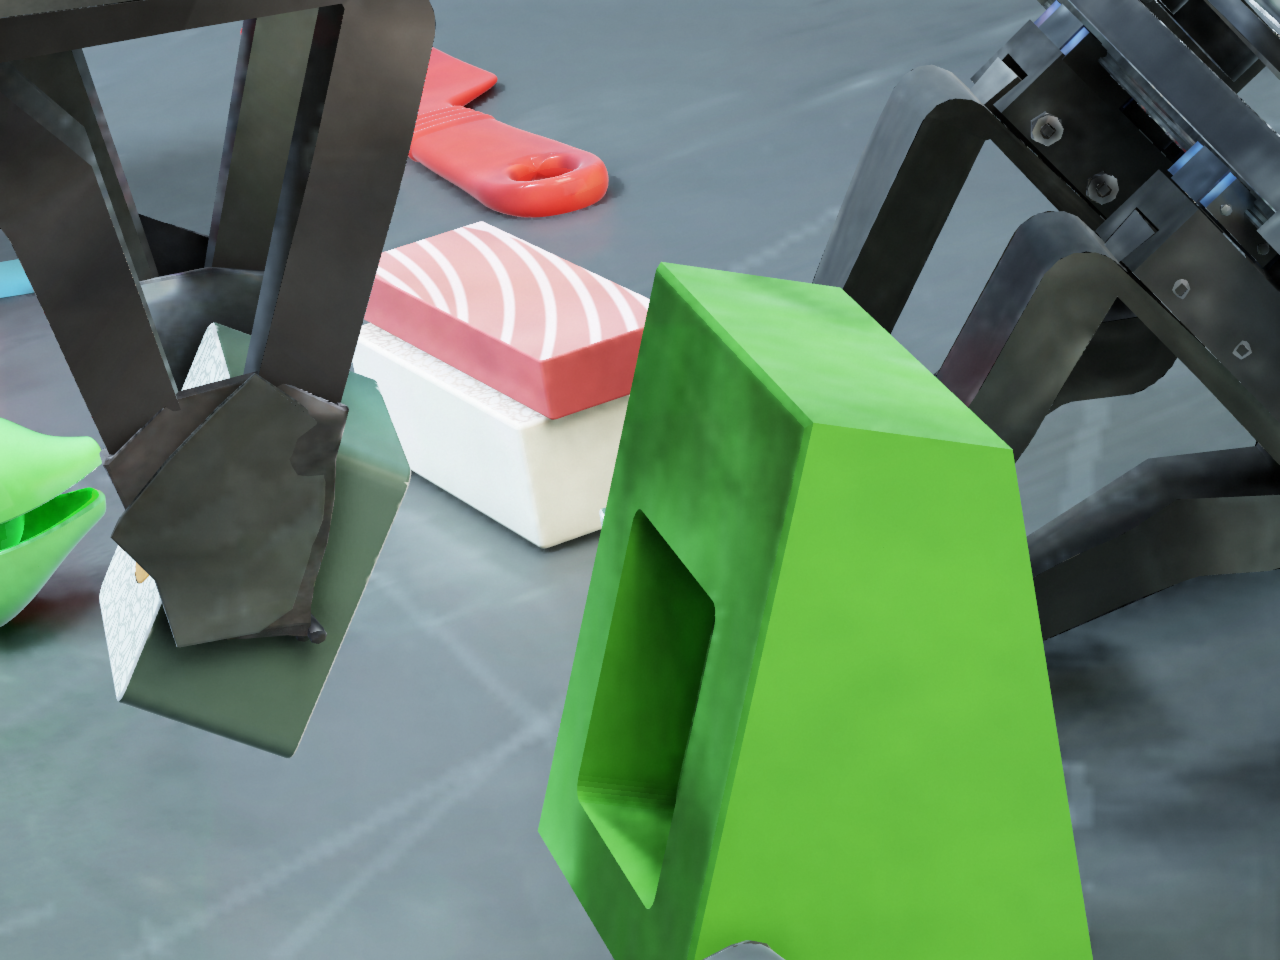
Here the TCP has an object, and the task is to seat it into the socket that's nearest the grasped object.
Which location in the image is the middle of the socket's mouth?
(643, 704)
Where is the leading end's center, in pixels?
(336, 566)
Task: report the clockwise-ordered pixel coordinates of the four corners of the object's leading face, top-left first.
(377, 376), (416, 474), (292, 766), (262, 651)
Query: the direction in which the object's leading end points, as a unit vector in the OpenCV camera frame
[0.91, 0.33, 0.27]
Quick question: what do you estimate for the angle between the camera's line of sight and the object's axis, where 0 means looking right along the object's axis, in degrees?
77 deg
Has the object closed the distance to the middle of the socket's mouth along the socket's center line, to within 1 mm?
no
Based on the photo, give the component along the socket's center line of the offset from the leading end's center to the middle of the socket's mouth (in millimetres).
38.6 mm
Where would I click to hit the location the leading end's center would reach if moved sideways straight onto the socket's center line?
(324, 668)
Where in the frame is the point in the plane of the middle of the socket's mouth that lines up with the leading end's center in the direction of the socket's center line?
(654, 605)
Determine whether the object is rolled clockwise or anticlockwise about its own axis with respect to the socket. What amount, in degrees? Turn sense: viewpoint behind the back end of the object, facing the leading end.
clockwise, 2 deg
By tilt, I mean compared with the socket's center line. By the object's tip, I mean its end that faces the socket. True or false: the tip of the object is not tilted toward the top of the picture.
True
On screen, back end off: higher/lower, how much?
Higher, 12°
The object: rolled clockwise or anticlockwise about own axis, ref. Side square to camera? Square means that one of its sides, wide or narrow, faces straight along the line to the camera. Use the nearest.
clockwise
